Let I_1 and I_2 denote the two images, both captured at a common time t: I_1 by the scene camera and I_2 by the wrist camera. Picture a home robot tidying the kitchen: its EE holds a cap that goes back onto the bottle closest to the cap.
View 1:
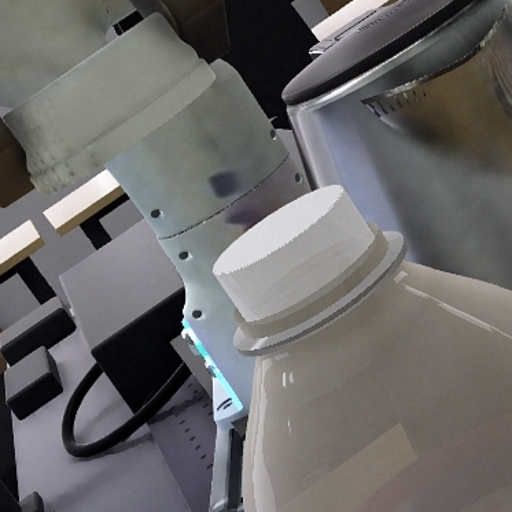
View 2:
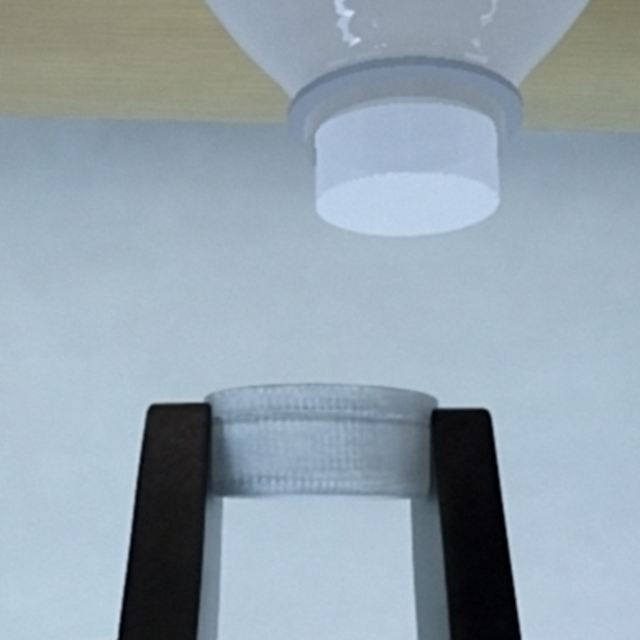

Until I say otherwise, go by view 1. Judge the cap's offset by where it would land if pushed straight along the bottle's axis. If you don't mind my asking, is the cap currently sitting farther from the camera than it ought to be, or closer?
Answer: closer

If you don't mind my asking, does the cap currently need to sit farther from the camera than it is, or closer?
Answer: farther

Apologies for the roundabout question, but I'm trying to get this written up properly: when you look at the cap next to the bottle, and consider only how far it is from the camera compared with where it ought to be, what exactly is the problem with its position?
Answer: It's too close to the camera

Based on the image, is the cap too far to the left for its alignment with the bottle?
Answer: Yes

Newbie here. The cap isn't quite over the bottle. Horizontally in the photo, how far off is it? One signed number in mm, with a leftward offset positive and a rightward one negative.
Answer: +10 mm
